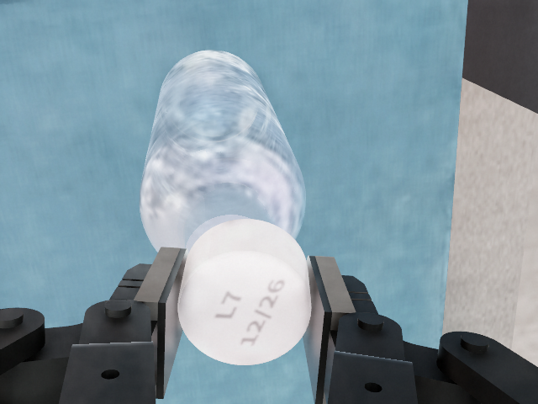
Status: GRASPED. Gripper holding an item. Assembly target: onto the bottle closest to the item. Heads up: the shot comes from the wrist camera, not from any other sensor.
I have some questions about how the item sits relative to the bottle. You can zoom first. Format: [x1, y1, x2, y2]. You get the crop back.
[130, 150, 350, 370]
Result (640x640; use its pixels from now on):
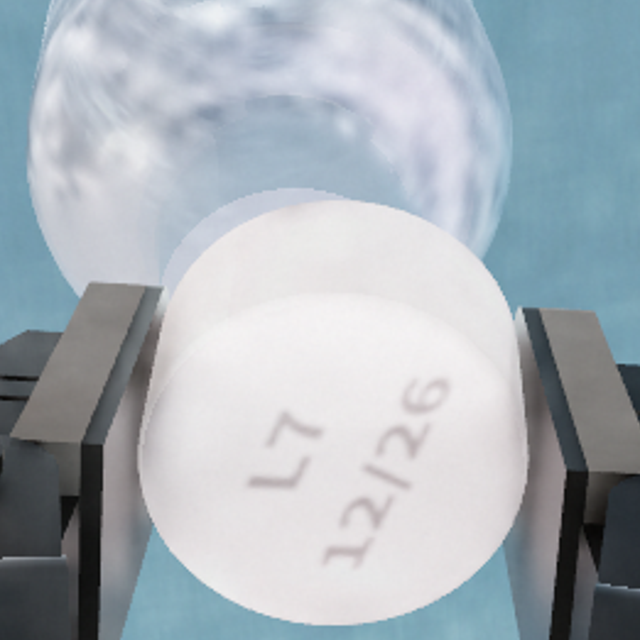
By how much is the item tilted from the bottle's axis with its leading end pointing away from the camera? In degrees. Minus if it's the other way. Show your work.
Leading end at [338, 361]
10 mm back along its center line: [336, 421]
If it were straight, that would be at [349, 421]
The difference has a component of 1.8 px closer to the camera
At about 10.05 px/mm, that's 1.8 / 10.05 = 0.2 mm
Its tail end leans asin(0.2 / 10) = 1° that way, so its leading end points farther from the camera
Answer: 1
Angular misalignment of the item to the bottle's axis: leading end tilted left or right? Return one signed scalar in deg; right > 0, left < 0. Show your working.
Leading end at [338, 361]
10 mm back along its center line: [336, 421]
If it were straight, that would be at [349, 421]
The difference has a component of 12.7 px left
At about 11.89 px/mm, that's 12.7 / 11.89 = 1.1 mm
Its tail end leans asin(1.1 / 10) = 6° that way, so its leading end points right
Answer: 6
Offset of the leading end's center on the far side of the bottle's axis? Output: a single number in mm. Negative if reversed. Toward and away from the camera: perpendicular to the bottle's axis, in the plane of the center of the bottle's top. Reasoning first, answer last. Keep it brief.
Leading end at [338, 361], bottle at [290, 307]
Gap along the axis ≈ 17.0 mm
Pushed straight on, it lands at [323, 274]
Its miss has a component of 27.8 px closer to the camera
Scale that way ≈ 8.89 px/mm
Offset = 27.8 / 8.89 = 3.1 mm
Answer: -3.1
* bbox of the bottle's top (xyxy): [160, 190, 419, 417]
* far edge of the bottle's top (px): [308, 418]
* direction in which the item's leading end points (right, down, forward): [-0.02, -0.39, 0.92]
